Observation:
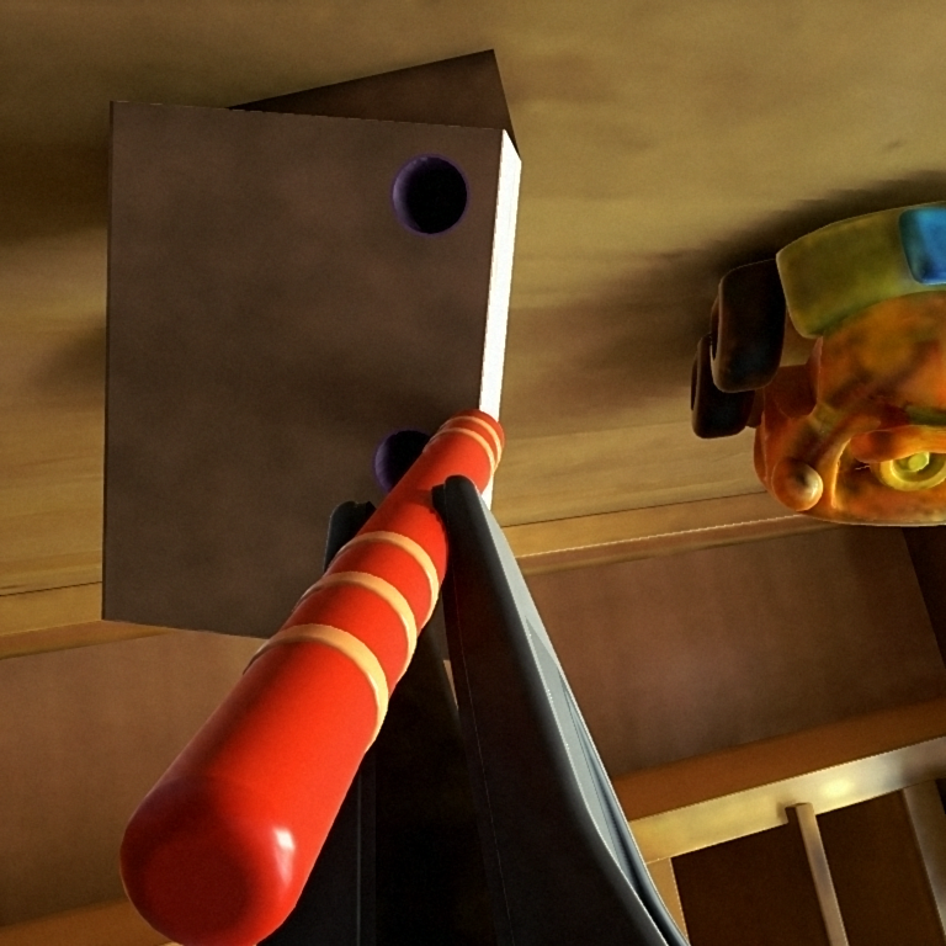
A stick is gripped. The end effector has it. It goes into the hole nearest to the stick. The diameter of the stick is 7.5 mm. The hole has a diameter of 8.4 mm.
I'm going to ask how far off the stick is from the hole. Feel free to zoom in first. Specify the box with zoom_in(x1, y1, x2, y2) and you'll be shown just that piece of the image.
zoom_in(320, 210, 670, 560)
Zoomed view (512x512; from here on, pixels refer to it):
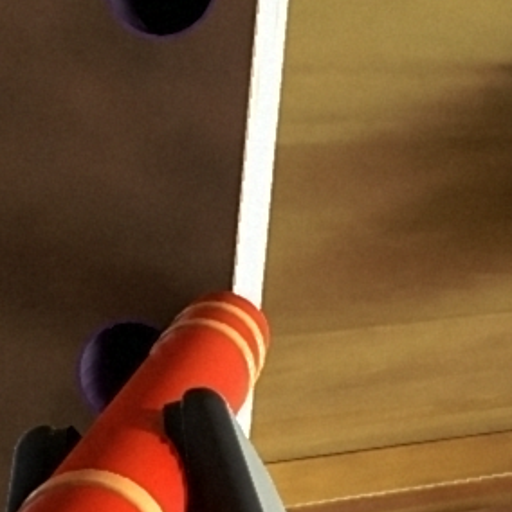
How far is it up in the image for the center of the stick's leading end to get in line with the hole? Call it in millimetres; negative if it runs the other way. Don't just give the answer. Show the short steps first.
Leading end at [225, 332], hole at [131, 373]
Gap along the axis ≈ 2.0 mm
Pushed straight in, it lands at [227, 328]
Its miss has a component of 46.3 px up in the image
Scale that way ≈ 12.13 px/mm
Offset = 46.3 / 12.13 = 3.8 mm
So: -3.8
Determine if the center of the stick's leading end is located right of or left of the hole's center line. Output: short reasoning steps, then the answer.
Leading end at [225, 332], hole at [131, 373]
Gap along the axis ≈ 2.0 mm
Pushed straight in, it lands at [227, 328]
Its miss has a component of 96.9 px right
Scale that way ≈ 12.24 px/mm
Offset = 96.9 / 12.24 = 7.9 mm
So: Right
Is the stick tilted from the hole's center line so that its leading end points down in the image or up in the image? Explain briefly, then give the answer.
Leading end at [225, 332]
30 mm back along its center line: [164, 430]
If it were straight, that would be at [175, 407]
The difference has a component of 23.1 px down in the image
At about 16.23 px/mm, that's 23.1 / 16.23 = 1.4 mm
Its tail end leans asin(1.4 / 30) = 3° that way, so its leading end points up in the image
So: Up
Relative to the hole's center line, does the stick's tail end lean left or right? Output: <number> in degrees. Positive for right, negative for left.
-1
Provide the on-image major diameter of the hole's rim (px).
104
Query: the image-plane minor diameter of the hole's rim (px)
100
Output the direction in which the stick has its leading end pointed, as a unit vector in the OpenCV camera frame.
[0.12, -0.23, 0.97]
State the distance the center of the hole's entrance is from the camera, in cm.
12.4 cm
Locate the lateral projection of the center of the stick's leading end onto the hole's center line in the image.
[127, 377]
